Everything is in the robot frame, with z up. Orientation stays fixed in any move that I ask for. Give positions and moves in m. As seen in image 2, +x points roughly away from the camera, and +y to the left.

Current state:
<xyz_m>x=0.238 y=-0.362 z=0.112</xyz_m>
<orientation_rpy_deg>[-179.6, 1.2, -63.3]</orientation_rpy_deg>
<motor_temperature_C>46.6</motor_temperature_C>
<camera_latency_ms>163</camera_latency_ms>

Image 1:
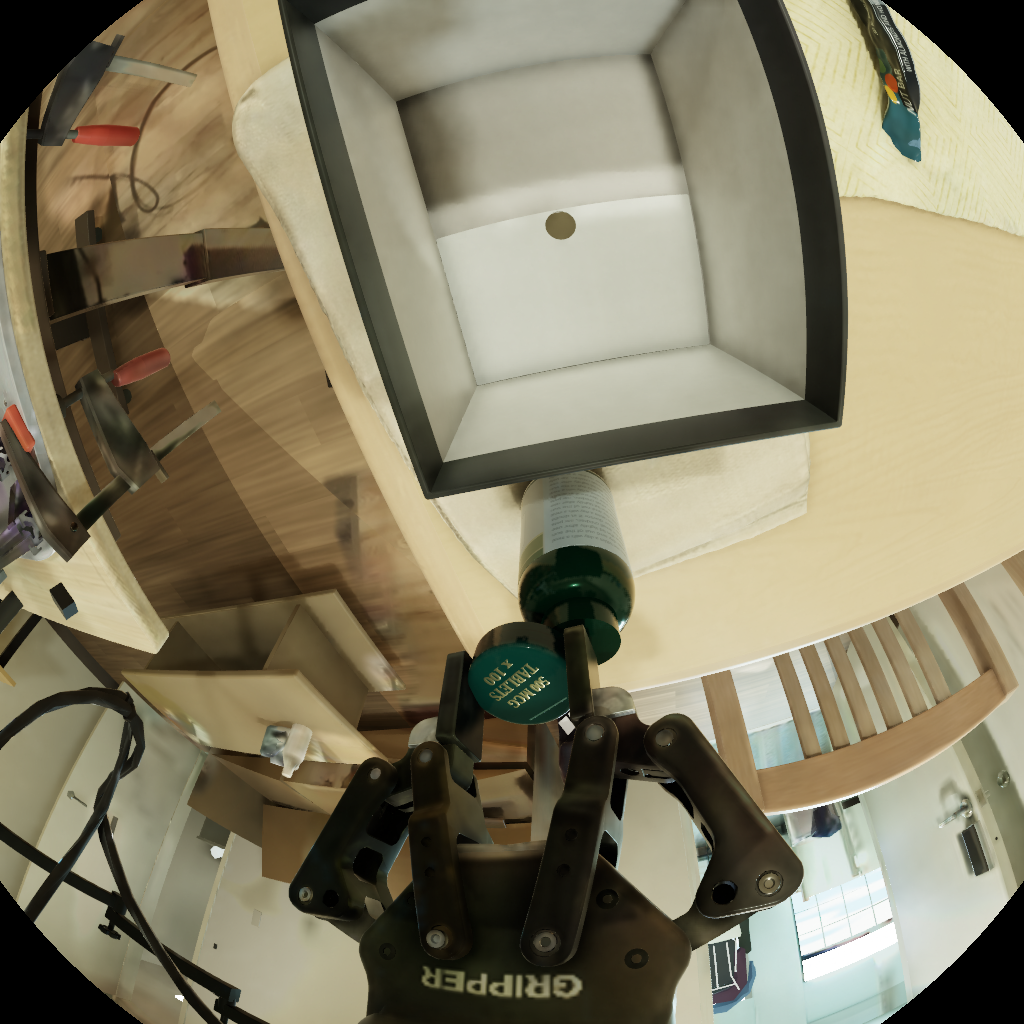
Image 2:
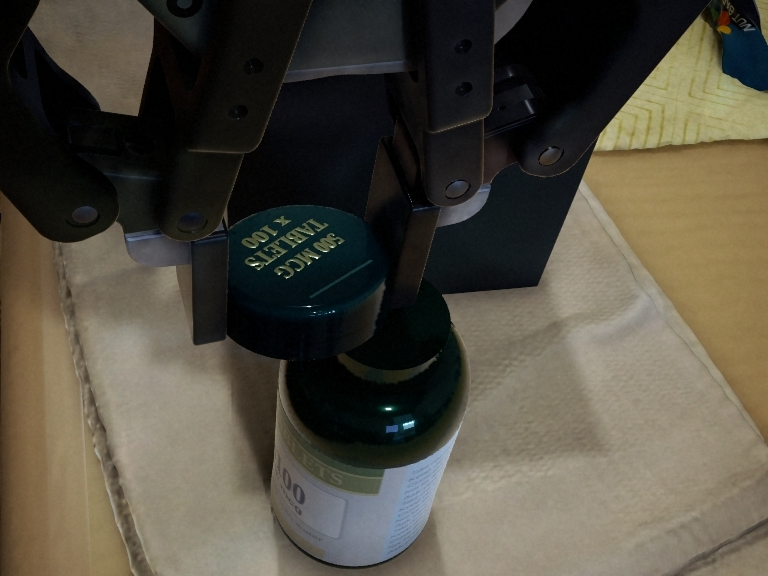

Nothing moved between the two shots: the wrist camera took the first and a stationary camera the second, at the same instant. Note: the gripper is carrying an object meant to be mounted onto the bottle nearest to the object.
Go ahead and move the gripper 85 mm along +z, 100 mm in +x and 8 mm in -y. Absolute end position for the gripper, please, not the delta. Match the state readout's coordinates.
x=0.338 y=-0.370 z=0.197
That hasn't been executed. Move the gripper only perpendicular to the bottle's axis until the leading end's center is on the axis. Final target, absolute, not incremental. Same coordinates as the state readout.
x=0.244 y=-0.382 z=0.112
